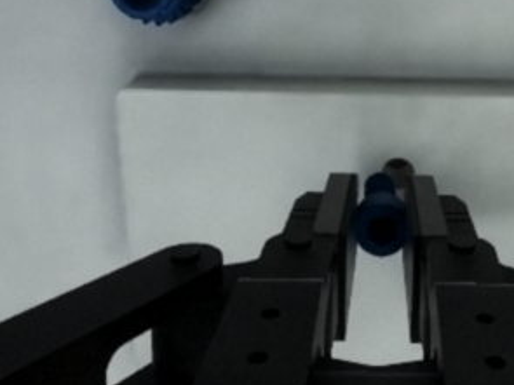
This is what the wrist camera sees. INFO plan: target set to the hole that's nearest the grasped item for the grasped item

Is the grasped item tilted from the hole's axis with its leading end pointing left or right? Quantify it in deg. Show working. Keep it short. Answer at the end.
Leading end at [379, 186]
20 mm back along its center line: [381, 215]
If it were straight, that would be at [380, 222]
The difference has a component of 1.4 px right
At about 4.15 px/mm, that's 1.4 / 4.15 = 0.3 mm
Its tail end leans asin(0.3 / 20) = 1° that way, so its leading end points left
Final answer: 1 deg left
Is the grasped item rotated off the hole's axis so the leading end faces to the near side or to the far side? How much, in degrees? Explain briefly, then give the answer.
Leading end at [379, 186]
20 mm back along its center line: [381, 215]
If it were straight, that would be at [380, 222]
The difference has a component of 6.8 px to the near side
At about 3.78 px/mm, that's 6.8 / 3.78 = 1.8 mm
Its tail end leans asin(1.8 / 20) = 5° that way, so its leading end points to the far side
Final answer: 5 deg to the far side
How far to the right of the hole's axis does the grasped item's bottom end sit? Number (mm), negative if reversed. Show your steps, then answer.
Leading end at [379, 186], hole at [398, 173]
Gap along the axis ≈ 2.3 mm
Pushed straight in, it lands at [379, 182]
Its miss has a component of 19.0 px left
Scale that way ≈ 3.64 px/mm
Offset = 19.0 / 3.64 = 5.2 mm
Final answer: -5.2
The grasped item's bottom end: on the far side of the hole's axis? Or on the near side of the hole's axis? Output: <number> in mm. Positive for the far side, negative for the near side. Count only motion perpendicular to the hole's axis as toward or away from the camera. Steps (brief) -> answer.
Leading end at [379, 186], hole at [398, 173]
Gap along the axis ≈ 2.3 mm
Pushed straight in, it lands at [379, 182]
Its miss has a component of 7.9 px to the far side
Scale that way ≈ 3.37 px/mm
Offset = 7.9 / 3.37 = 2.3 mm
Final answer: 2.3
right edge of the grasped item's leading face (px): [394, 185]
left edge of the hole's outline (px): [381, 174]
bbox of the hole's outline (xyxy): [381, 158, 414, 189]
